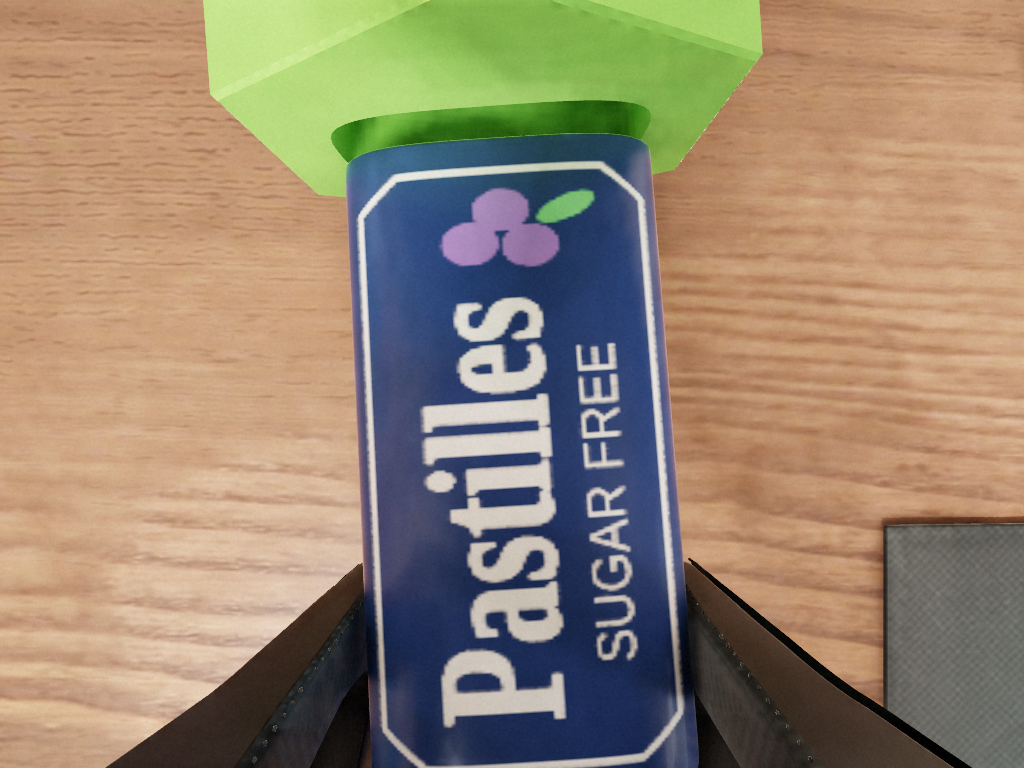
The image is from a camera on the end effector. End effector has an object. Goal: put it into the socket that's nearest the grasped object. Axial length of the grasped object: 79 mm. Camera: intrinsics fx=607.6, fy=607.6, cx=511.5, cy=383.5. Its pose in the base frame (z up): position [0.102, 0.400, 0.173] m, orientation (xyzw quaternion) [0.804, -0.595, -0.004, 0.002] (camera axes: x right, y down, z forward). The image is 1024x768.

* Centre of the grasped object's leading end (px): [498, 170]
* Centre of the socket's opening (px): [492, 142]
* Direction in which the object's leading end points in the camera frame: [-0.06, -1.00, 0.07]
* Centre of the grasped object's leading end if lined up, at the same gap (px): [493, 166]
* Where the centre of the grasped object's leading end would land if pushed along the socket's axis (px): [496, 146]
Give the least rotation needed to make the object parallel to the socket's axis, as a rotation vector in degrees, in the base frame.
[2, -4, 0]
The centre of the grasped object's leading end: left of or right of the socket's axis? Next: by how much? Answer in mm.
Right, 0.6 mm
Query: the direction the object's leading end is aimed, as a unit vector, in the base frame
[0.93, 0.35, -0.08]
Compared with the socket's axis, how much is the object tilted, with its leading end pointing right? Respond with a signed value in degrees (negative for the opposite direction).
0
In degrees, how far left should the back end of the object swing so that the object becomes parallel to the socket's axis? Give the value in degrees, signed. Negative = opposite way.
0
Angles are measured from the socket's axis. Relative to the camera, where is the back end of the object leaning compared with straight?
Toward the camera
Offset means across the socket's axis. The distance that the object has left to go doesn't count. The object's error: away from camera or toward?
Away from the camera.
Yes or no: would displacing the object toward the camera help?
Yes
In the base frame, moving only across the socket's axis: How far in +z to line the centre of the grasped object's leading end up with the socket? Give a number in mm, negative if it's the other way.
1.6
